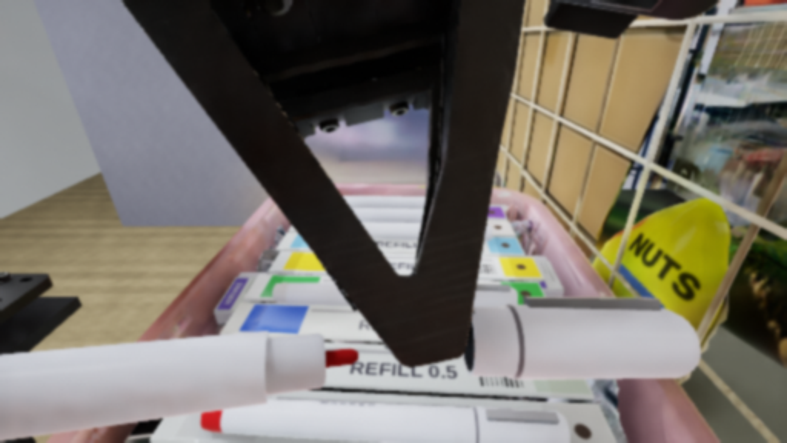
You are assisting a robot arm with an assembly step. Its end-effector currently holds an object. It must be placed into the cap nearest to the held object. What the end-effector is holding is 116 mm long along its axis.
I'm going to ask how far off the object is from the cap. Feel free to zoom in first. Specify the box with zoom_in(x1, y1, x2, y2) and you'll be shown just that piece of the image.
zoom_in(190, 73, 560, 443)
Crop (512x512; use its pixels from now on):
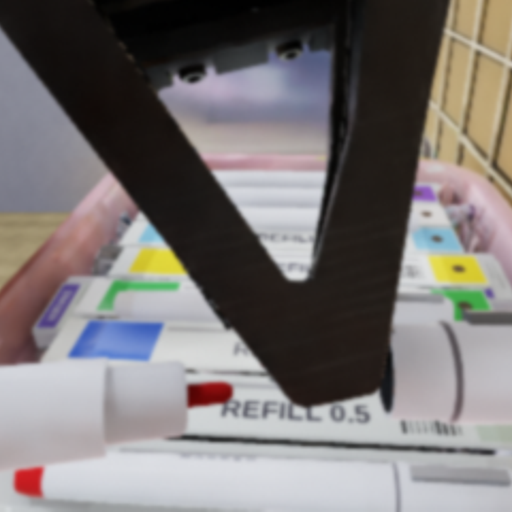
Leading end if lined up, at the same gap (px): (232, 369)
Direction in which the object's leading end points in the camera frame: [0.96, -0.01, 0.27]
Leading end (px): (233, 391)

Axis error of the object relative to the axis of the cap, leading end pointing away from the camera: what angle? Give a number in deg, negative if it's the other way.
14
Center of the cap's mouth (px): (385, 370)
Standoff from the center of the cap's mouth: 22.0 mm
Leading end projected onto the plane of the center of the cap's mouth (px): (380, 392)

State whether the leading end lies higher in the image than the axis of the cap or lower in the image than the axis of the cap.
Lower

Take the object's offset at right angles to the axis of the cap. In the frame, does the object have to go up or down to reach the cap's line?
It has to go up in the frame.

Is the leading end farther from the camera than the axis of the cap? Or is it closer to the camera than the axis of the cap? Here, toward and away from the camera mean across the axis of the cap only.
Farther

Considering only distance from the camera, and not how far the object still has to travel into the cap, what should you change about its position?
Move it closer to the camera
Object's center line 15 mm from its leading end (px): (128, 402)
